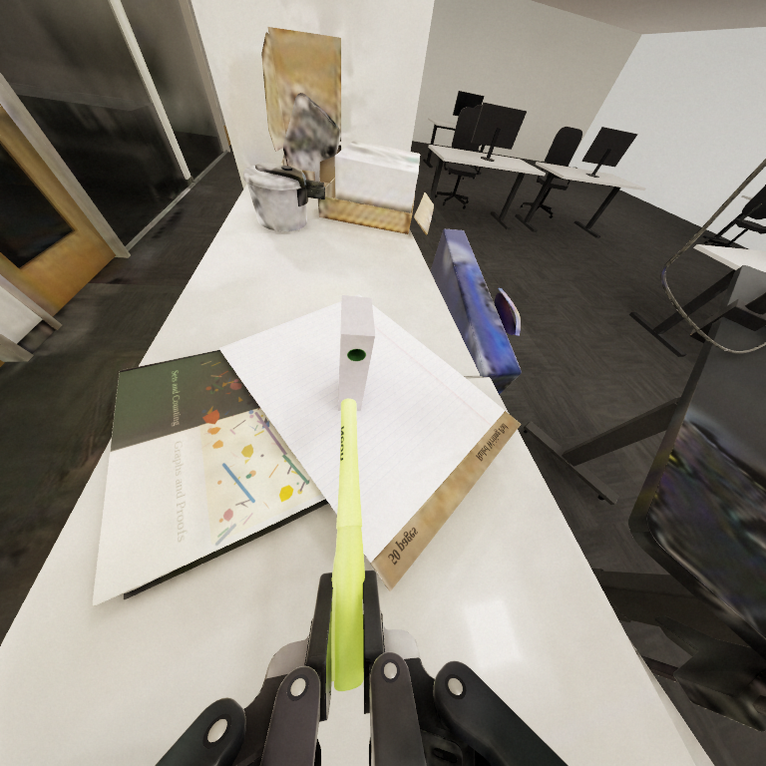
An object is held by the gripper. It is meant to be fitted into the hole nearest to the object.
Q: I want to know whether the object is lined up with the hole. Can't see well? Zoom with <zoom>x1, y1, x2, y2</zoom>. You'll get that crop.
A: <zoom>260, 320, 420, 480</zoom>
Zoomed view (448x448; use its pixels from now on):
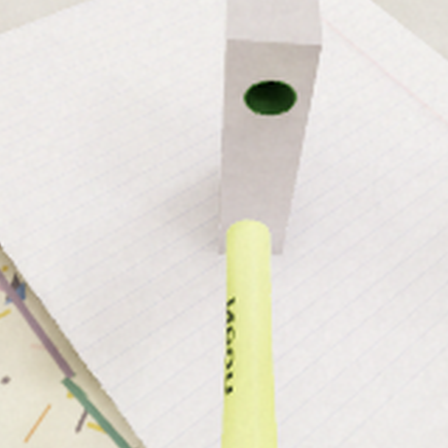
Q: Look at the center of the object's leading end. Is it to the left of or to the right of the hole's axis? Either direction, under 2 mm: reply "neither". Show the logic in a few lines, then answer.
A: Leading end at (248, 227), hole at (270, 98)
Gap along the axis ≈ 37.5 mm
Pushed straight in, it lands at (247, 115)
Its miss has a component of 23.1 px to the left
Scale that way ≈ 3.59 px/mm
Offset = 23.1 / 3.59 = 6.4 mm
Final answer: Left
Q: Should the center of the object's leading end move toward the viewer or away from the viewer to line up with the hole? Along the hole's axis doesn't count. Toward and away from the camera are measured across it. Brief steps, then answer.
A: Leading end at (248, 227), hole at (270, 98)
Gap along the axis ≈ 37.5 mm
Pushed straight in, it lands at (247, 115)
Its miss has a component of 17.0 px away from the viewer
Scale that way ≈ 2.4 px/mm
Offset = 17.0 / 2.4 = 7.1 mm
Final answer: Toward
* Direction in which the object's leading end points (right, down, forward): [-0.08, -0.80, 0.59]
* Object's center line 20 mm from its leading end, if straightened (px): (248, 300)
